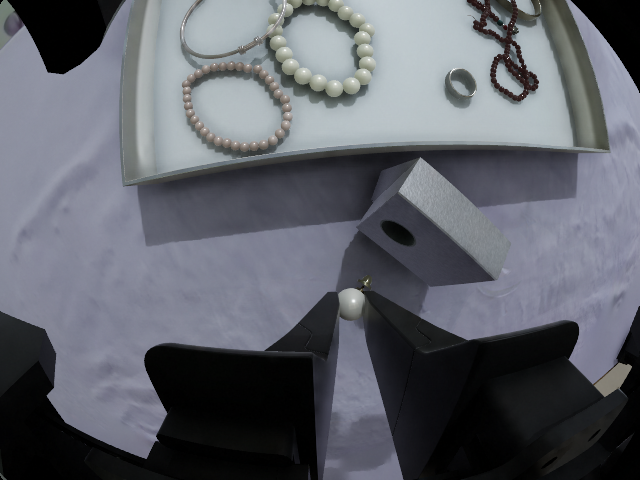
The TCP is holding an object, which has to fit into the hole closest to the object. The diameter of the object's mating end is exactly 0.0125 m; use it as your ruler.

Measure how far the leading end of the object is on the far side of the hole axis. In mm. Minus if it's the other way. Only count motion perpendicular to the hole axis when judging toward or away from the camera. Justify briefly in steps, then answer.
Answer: Leading end at (370, 276), hole at (397, 233)
Gap along the axis ≈ 23.8 mm
Pushed straight in, it lands at (399, 231)
Its miss has a component of 2.6 px to the near side
Scale that way ≈ 0.98 px/mm
Offset = 2.6 / 0.98 = 2.7 mm
So: -2.7
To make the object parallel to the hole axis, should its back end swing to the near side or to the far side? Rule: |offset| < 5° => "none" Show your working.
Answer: If it were straight, the object would be seen about 75° from end-on
It's seen about 75° from end-on
Its back end leans 75 - 75 = 0°
So: none
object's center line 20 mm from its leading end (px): (342, 317)
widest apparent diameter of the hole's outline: 38 px
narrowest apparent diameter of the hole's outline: 16 px
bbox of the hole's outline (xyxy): [381, 220, 414, 245]
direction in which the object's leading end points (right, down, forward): [0.58, -0.77, 0.26]
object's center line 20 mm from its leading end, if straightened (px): (342, 317)
